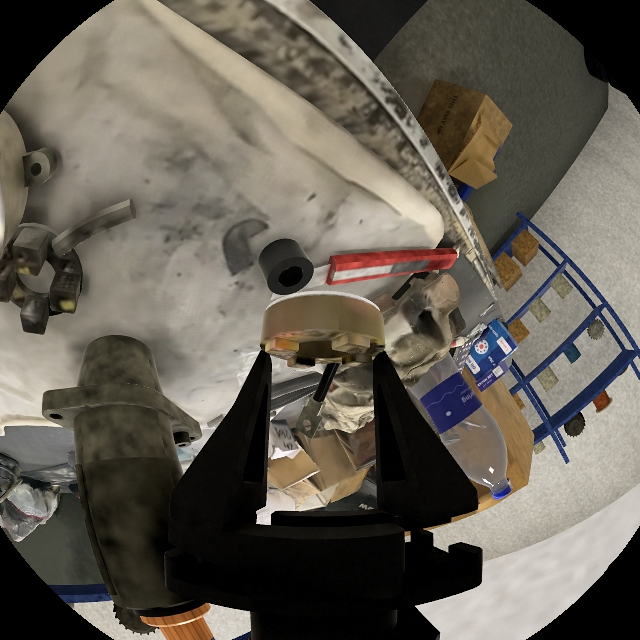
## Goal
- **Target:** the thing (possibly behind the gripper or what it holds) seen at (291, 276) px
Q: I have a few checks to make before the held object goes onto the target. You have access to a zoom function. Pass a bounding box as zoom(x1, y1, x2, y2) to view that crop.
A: zoom(200, 180, 470, 450)
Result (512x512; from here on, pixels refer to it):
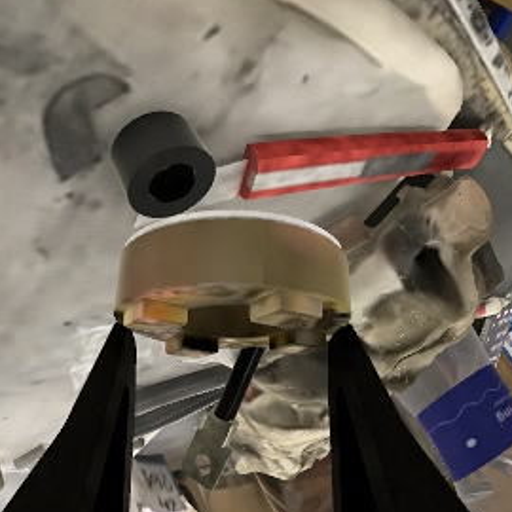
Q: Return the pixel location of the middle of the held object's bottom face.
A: (233, 262)
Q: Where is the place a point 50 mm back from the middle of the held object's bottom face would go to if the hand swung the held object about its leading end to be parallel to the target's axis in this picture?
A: (340, 448)
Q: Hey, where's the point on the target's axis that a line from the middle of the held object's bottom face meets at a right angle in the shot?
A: (219, 268)
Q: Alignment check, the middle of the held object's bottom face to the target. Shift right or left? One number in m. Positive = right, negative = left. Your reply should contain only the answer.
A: -0.0036
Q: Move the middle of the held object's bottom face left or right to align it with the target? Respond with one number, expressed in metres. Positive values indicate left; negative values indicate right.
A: 0.0036
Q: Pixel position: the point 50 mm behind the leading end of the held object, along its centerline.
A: (230, 478)
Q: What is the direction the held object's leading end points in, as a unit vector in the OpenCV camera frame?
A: [0.01, -0.93, 0.38]
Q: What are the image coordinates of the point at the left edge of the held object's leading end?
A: (131, 269)
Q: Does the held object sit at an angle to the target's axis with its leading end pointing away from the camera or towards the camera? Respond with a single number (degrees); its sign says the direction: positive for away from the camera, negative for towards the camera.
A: -6
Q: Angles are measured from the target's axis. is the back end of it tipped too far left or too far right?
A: left
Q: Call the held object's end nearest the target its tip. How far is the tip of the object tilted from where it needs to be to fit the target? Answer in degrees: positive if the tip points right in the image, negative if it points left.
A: +28°
